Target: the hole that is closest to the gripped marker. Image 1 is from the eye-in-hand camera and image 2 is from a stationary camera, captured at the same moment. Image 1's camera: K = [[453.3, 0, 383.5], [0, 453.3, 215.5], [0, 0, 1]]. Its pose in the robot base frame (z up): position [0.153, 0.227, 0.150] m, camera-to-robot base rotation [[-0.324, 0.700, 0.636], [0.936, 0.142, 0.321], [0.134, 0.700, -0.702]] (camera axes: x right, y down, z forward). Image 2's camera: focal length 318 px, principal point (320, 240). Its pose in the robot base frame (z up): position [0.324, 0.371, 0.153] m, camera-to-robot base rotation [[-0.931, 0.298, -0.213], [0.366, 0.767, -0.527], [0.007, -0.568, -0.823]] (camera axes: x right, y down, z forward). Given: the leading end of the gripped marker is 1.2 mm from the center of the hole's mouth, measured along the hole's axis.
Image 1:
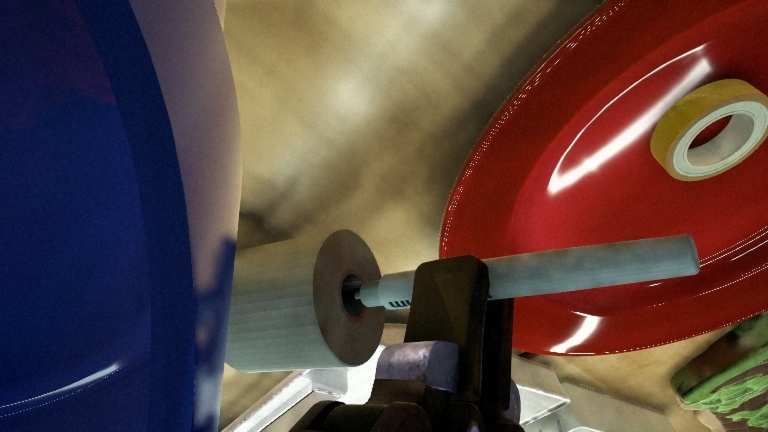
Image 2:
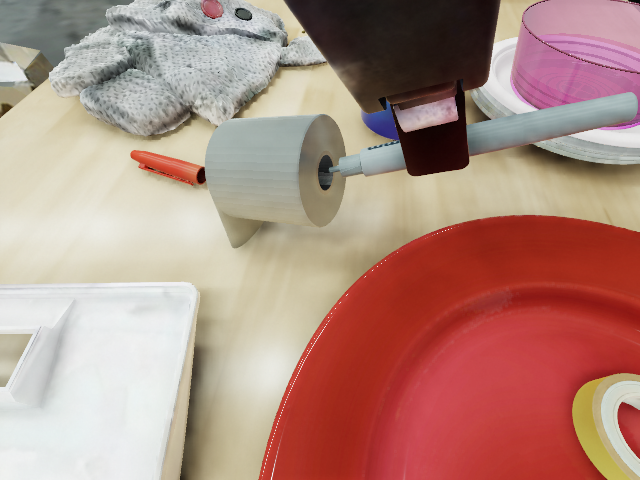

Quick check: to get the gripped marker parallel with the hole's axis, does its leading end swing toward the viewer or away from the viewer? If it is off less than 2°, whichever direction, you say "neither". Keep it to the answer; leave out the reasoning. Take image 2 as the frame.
away

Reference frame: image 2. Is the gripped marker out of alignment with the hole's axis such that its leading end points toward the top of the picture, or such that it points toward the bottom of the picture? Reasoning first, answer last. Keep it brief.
Leading end at (328, 170)
50 mm back along its center line: (448, 145)
If it were straight, that would be at (447, 174)
The difference has a component of 29.8 px toward the top of the picture
At about 2.72 px/mm, that's 29.8 / 2.72 = 11.0 mm
Its tail end leans asin(11.0 / 50) = 13° that way, so its leading end points toward the bottom of the picture
So: down
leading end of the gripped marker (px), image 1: (354, 295)
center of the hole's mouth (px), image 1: (353, 295)
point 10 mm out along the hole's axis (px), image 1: (377, 292)
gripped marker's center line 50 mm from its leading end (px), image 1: (476, 280)
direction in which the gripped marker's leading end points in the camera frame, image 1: [-0.75, 0.20, 0.63]
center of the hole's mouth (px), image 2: (326, 172)
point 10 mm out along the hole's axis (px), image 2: (346, 173)
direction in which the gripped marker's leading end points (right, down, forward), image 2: [-0.90, 0.10, 0.41]
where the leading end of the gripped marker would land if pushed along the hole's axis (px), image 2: (326, 170)
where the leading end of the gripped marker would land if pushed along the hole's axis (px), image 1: (352, 296)
